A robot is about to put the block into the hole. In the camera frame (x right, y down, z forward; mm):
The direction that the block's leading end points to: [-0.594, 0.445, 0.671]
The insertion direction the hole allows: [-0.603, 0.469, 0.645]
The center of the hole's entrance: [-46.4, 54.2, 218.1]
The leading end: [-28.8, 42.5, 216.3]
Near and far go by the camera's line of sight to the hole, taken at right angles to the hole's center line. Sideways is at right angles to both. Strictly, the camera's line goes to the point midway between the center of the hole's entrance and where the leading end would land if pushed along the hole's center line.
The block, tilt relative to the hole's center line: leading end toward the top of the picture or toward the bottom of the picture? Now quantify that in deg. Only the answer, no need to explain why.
up, 1 degree
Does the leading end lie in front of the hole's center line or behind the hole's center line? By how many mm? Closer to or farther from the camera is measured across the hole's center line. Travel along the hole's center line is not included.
behind, 12 mm
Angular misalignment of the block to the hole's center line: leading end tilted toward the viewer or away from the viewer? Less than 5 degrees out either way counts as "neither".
neither
